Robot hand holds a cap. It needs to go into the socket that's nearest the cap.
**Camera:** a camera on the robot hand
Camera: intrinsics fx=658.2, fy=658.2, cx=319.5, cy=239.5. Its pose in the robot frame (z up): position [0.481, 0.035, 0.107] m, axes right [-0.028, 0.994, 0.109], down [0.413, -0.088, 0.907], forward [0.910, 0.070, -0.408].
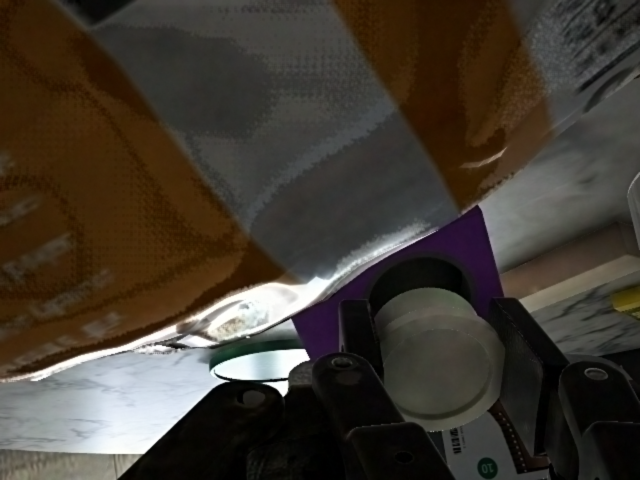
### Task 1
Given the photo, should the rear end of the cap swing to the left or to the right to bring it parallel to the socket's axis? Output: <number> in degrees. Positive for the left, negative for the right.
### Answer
-1
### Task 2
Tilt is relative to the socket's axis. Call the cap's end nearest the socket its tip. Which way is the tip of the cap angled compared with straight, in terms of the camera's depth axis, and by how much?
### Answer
Away from the camera, 2°
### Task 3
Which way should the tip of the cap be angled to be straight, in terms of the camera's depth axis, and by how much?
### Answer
Toward the camera, 2°
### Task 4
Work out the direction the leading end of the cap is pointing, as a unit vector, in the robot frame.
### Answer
[0.64, 0.07, -0.77]
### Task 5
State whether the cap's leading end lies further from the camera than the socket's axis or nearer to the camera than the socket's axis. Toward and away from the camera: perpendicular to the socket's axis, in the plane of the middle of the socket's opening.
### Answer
nearer
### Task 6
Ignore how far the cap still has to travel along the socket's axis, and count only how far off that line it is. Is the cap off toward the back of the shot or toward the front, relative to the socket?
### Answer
Toward the front
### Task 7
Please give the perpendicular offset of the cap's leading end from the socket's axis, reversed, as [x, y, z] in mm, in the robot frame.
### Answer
[3.5, 3.2, 2.9]
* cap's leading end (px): (424, 335)
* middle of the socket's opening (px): (419, 301)
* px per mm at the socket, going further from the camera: 2.8
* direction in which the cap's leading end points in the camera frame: [-0.03, -0.44, 0.90]
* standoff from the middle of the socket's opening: 22.4 mm
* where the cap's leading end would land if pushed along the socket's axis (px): (409, 289)
